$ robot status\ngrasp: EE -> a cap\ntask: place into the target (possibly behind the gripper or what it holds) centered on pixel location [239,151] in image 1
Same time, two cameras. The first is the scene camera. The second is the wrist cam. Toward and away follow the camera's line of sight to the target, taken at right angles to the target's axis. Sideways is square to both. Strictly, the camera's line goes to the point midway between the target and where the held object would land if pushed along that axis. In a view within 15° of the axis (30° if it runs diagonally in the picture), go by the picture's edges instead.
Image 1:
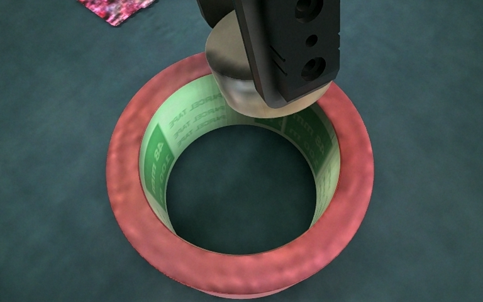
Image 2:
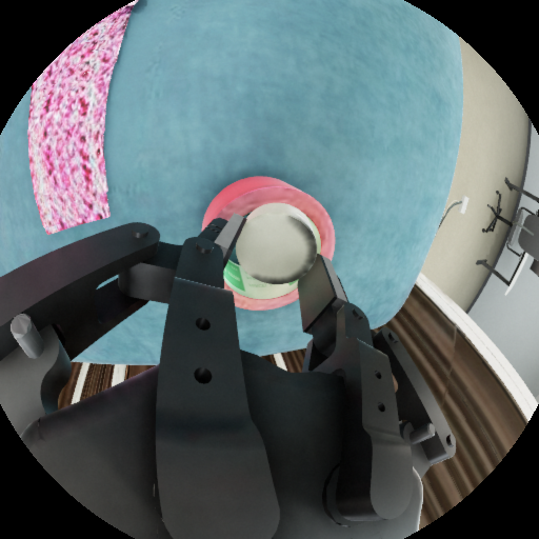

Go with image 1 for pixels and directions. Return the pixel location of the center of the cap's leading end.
(275, 75)
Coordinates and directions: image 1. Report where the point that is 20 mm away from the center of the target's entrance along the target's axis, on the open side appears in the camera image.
(238, 125)
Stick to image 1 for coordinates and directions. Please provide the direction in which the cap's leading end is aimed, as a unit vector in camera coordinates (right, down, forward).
[0.26, 0.57, 0.78]
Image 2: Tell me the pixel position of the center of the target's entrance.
(272, 258)
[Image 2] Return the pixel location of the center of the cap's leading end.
(277, 236)
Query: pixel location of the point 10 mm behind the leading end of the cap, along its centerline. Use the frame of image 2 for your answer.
(276, 244)
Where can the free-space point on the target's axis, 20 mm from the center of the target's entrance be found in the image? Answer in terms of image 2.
(281, 274)
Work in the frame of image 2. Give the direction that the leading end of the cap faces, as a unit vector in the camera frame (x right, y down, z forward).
[0.06, -0.56, 0.83]
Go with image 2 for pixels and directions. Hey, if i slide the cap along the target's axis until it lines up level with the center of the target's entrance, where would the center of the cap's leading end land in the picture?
(269, 225)
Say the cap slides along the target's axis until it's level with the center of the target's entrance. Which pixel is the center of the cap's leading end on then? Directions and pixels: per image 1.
(272, 102)
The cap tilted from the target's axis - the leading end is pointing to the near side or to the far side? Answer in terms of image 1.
near side
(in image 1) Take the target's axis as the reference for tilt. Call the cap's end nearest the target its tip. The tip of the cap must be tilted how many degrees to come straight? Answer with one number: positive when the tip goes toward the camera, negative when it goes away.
-11°
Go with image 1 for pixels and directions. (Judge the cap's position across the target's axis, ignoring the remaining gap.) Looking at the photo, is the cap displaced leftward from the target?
No
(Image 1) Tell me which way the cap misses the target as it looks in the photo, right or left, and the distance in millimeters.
Right, 11.7 millimeters
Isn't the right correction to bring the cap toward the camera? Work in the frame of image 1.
Yes
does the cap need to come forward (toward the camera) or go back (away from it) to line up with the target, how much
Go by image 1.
forward, 22.1 mm
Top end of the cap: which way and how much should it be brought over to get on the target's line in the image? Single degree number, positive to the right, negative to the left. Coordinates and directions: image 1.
15°
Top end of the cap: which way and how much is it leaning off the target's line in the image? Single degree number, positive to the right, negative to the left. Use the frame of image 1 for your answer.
-15°
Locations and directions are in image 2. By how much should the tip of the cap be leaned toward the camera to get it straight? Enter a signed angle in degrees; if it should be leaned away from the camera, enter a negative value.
9°
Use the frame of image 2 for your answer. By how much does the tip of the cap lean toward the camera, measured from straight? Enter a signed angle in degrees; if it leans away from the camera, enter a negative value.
-9°
